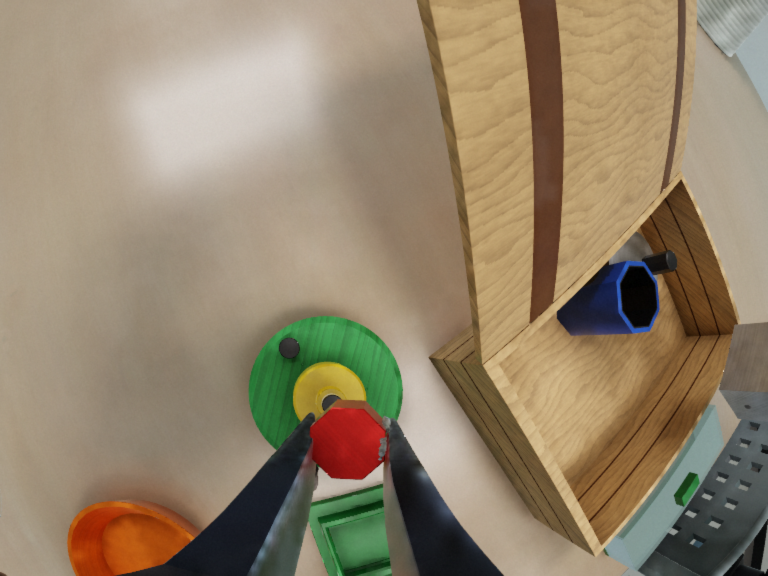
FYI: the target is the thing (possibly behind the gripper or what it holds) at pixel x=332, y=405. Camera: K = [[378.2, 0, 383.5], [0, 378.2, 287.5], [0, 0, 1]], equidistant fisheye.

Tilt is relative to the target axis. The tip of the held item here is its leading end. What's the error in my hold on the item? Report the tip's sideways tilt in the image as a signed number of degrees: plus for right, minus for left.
12°
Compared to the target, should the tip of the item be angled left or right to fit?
Left.
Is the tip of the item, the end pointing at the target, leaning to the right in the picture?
Yes
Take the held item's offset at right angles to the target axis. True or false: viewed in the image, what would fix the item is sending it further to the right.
False
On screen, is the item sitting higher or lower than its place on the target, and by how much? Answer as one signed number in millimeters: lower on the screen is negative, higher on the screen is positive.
-2.7 mm
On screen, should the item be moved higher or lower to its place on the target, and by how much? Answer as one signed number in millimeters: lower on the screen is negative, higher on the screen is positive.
+2.7 mm
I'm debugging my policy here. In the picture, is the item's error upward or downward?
Downward
